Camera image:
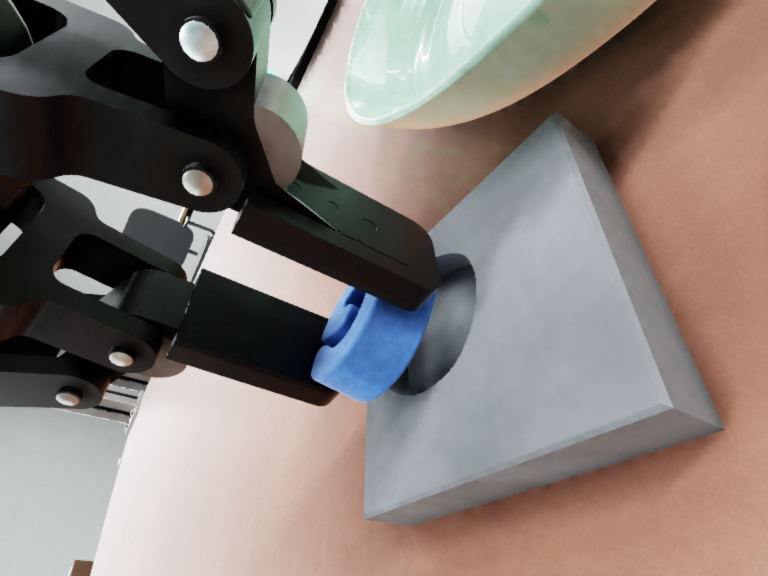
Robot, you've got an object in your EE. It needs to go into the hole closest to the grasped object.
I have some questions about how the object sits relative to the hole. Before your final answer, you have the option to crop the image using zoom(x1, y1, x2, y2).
zoom(220, 190, 530, 500)
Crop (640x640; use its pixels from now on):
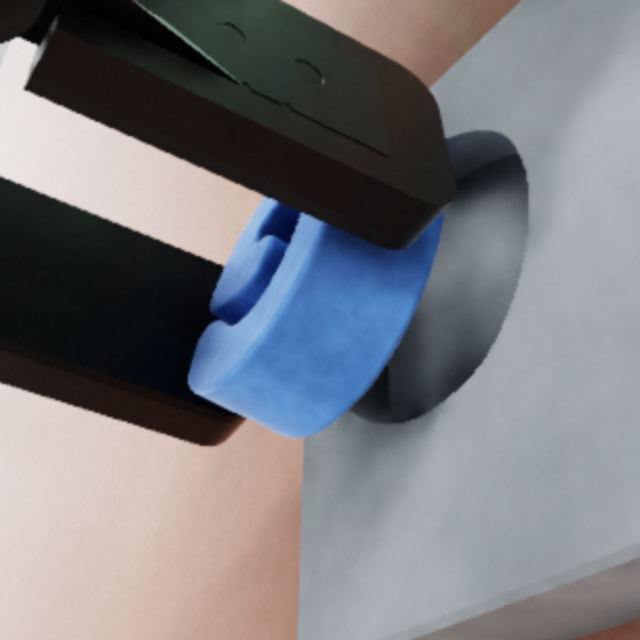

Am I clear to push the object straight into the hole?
No. Tilt the object's back end 7° down in the image and 9° towards the camera, pivoting on its leading end. Move the object 5.9 mm up in the image. Then slide it straight in.

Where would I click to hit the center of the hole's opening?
(423, 276)

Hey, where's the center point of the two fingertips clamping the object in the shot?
(320, 270)

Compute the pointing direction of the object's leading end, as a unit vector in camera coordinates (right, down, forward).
[0.84, 0.48, 0.27]

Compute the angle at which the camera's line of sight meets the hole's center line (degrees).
58

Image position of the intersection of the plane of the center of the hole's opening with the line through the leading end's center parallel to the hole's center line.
(407, 326)

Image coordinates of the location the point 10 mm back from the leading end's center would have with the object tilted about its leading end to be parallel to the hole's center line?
(279, 279)

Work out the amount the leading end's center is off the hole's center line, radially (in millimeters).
6.0
